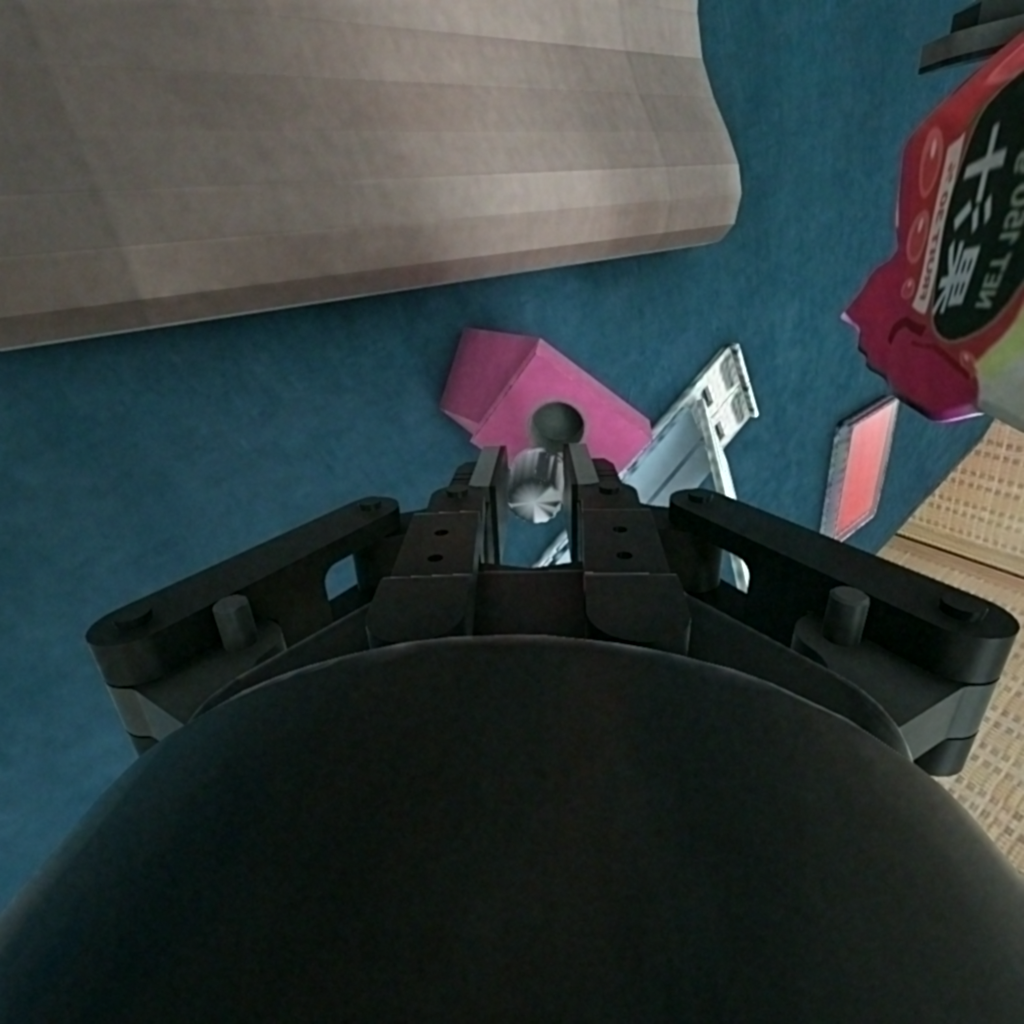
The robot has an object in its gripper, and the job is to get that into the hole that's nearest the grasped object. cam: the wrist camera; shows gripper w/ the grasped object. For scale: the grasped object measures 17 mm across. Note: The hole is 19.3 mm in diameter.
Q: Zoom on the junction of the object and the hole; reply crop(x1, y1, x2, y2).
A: crop(460, 380, 630, 550)
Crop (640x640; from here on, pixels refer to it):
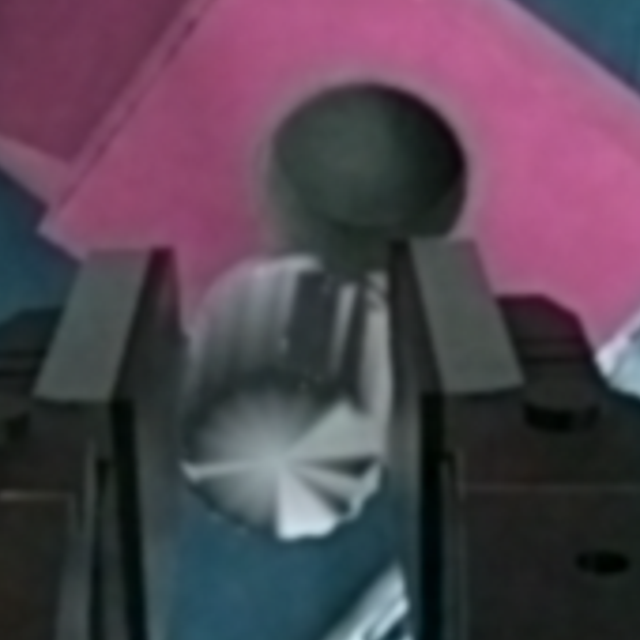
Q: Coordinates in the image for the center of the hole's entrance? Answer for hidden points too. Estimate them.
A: [364, 180]
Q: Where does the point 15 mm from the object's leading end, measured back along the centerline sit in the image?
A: [281, 439]
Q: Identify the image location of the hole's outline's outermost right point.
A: [466, 197]
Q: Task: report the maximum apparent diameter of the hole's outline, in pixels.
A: 207 px
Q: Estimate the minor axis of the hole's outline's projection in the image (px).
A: 190 px
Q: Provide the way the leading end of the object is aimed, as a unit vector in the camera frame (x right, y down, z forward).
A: [0.12, -0.56, 0.82]
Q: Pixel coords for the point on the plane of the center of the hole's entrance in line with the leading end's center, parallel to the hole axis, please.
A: [324, 200]
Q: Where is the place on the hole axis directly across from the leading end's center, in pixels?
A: [342, 321]
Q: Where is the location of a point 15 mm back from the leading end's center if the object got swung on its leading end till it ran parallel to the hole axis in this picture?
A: [278, 435]
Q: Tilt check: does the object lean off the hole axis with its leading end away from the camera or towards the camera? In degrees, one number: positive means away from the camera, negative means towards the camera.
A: -1
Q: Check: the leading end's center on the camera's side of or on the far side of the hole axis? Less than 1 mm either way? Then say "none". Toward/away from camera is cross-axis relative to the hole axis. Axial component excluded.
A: far side
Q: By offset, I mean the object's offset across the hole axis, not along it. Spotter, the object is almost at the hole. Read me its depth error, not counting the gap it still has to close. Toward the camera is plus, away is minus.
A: -2.6 mm
